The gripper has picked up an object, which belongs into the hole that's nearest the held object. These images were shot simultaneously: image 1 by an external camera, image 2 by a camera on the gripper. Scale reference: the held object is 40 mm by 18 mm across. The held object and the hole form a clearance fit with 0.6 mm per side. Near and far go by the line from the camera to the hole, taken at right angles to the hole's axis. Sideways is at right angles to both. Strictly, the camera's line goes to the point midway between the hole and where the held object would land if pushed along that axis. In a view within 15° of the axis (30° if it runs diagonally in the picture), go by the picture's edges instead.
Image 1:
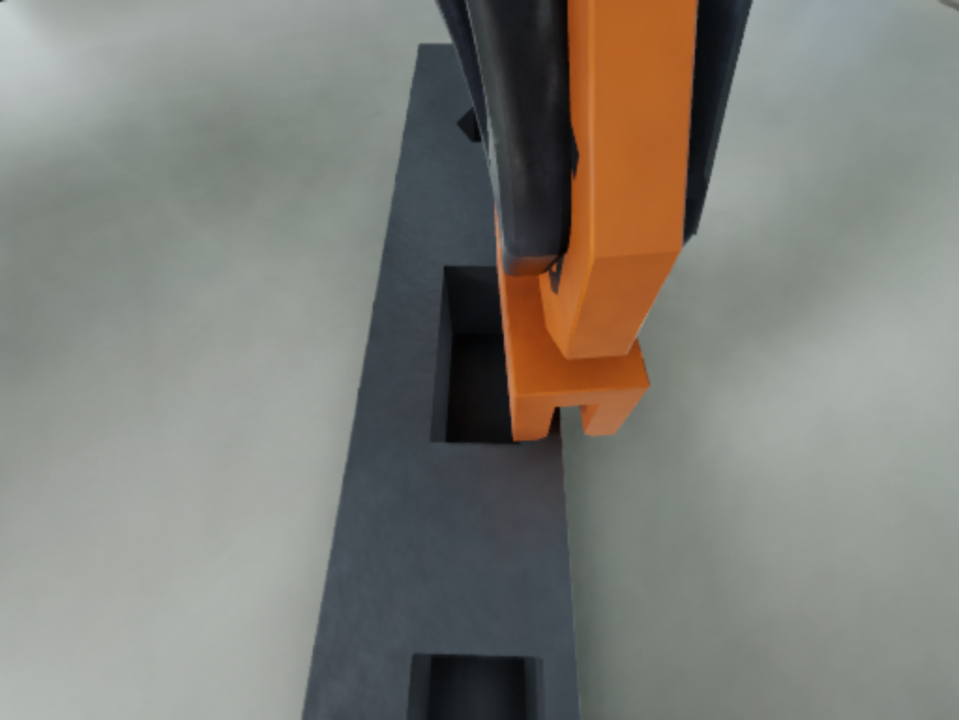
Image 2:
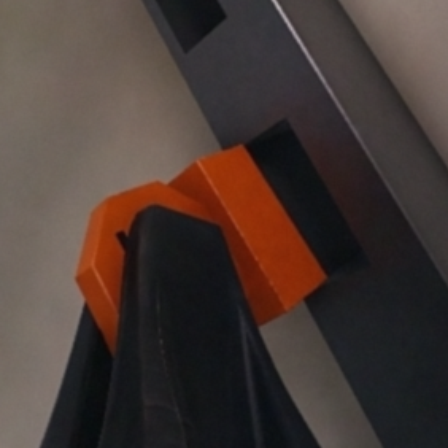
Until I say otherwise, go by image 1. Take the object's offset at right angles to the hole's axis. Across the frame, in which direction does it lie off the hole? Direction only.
right

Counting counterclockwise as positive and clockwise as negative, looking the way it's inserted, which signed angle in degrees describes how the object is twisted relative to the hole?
4°

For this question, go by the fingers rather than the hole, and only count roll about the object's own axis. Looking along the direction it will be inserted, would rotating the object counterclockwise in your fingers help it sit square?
No

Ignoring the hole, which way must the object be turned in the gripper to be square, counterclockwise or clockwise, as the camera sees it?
It must be turned clockwise in the gripper.

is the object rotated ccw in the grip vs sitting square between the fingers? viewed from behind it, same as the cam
yes

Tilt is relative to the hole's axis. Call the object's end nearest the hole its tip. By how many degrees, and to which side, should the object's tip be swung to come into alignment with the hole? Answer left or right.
3 degrees, left

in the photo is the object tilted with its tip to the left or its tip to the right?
right
